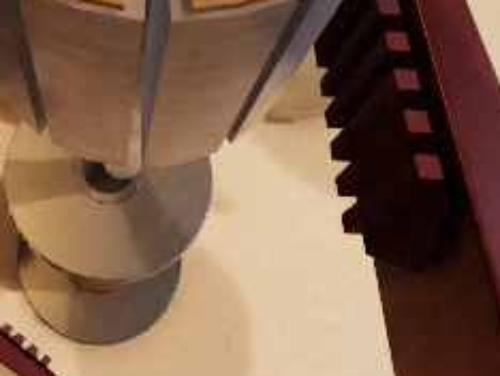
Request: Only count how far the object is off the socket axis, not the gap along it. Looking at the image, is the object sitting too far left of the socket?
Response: No
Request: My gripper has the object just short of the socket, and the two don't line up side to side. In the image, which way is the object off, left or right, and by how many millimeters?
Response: Right, 3.3 mm
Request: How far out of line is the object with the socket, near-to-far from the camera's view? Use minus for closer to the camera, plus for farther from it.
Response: -1.6 mm
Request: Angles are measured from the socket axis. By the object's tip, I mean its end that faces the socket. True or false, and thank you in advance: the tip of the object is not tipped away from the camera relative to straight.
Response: False
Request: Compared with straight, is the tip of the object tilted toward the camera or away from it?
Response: The tip is tilted 11° away from the camera.
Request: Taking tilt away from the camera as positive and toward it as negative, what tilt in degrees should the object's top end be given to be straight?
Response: +11°
